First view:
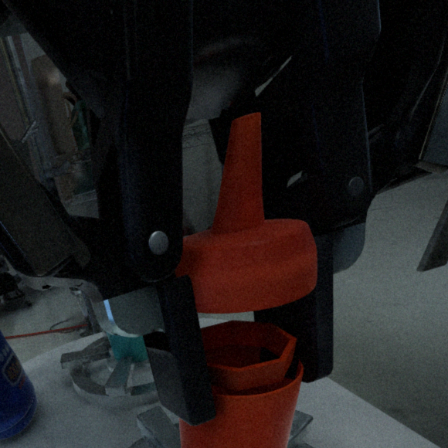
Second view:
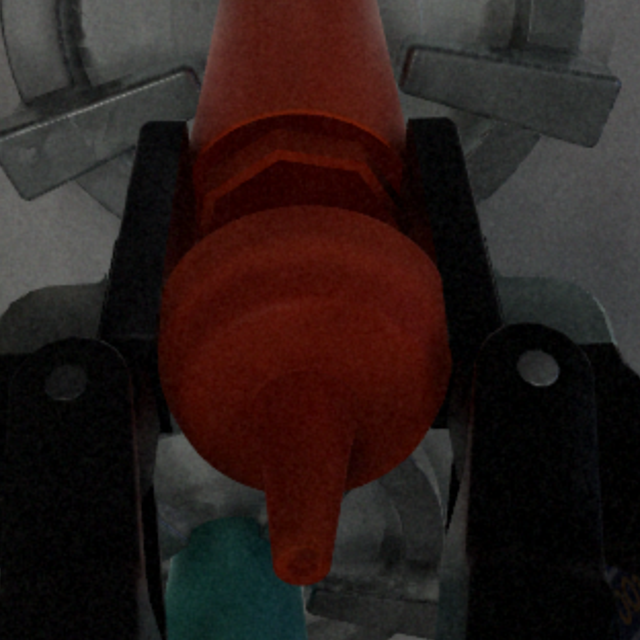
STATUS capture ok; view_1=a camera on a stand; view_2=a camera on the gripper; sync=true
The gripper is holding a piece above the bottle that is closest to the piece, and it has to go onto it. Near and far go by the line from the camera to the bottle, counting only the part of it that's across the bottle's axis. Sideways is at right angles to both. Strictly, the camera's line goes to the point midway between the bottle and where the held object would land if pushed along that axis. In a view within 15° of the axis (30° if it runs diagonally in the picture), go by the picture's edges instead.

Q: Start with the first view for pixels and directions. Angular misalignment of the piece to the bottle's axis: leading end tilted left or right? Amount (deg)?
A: left, 1°
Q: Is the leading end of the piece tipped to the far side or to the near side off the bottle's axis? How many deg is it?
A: 0°
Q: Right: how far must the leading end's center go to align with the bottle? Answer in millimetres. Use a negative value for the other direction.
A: 1.6
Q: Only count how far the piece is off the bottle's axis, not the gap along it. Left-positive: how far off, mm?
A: 1.6 mm
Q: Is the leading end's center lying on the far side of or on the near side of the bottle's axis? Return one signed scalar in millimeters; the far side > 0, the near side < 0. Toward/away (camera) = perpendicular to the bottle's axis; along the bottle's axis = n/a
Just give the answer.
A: 2.1
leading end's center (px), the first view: (232, 288)
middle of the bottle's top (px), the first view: (235, 342)
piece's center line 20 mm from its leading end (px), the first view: (238, 195)
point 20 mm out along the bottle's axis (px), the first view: (240, 268)
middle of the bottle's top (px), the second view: (300, 246)
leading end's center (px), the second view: (305, 330)
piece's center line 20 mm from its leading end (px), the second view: (311, 455)
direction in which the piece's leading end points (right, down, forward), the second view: [-0.04, -0.44, 0.90]
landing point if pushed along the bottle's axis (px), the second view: (300, 263)
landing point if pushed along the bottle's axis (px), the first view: (229, 338)
